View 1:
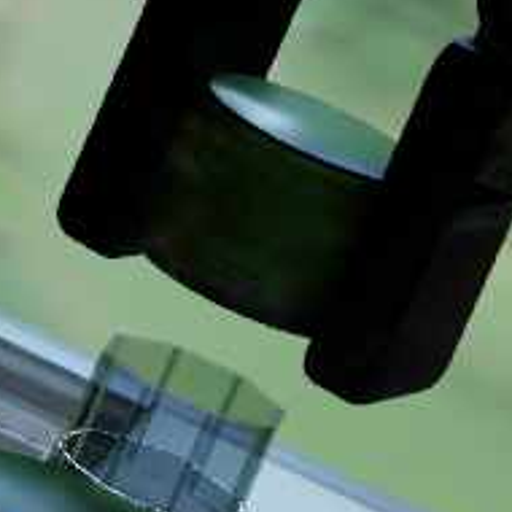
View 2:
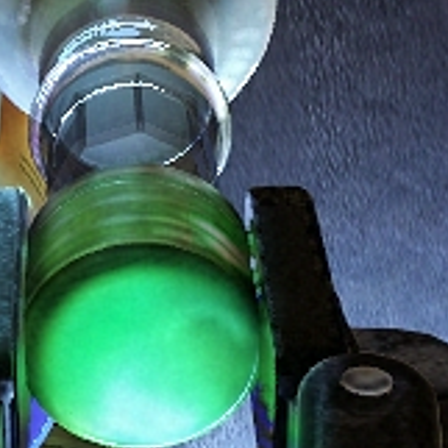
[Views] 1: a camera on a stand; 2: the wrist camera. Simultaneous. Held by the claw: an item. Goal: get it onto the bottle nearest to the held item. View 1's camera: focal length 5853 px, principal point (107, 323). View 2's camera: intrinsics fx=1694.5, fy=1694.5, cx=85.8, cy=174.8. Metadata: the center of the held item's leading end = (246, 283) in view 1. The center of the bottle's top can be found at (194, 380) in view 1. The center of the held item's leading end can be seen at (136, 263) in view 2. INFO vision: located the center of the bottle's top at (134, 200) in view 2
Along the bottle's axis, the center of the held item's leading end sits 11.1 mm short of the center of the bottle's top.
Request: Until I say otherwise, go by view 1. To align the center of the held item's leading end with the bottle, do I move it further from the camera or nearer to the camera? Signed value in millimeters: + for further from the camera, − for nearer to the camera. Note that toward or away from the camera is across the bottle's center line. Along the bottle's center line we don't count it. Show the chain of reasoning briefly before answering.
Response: View 1: leading end at (246, 283), bottle at (194, 380)
View 2: leading end at (136, 263), bottle at (134, 200)
Let g be the gap along the axis, d the offset away from view 1's camera, and s the offset to the right in view 1
s ≈ 0.9 mm
In view 1 it looks 11.1 mm out along the axis: 0.96 g + 0.27 d = 11.1
In view 2 it looks 7.0 mm out along the axis: 0.47 g + 0.83 d + 0.28 s = 7.0
Solving: g = 11.0 mm, d = 1.9 mm
So: -1.9
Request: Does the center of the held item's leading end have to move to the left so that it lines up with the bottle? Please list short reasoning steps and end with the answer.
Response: Leading end at (246, 283), bottle at (194, 380)
Gap along the axis ≈ 11.1 mm
Pushed straight on, it lands at (204, 379)
Its miss has a component of 8.4 px to the right
Scale that way ≈ 9.84 px/mm
Offset = 8.4 / 9.84 = 0.9 mm
So: yes
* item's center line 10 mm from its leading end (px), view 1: (286, 195)
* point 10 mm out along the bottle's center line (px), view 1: (233, 293)
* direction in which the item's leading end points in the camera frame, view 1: [-0.39, 0.88, 0.27]
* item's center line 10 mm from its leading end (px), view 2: (138, 311)
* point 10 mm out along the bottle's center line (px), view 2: (137, 243)
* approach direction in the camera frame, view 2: [-0.01, -0.46, 0.89]
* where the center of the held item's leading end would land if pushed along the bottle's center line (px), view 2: (133, 216)
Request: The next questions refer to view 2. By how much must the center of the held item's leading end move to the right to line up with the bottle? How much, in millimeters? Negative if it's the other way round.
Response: 0.2
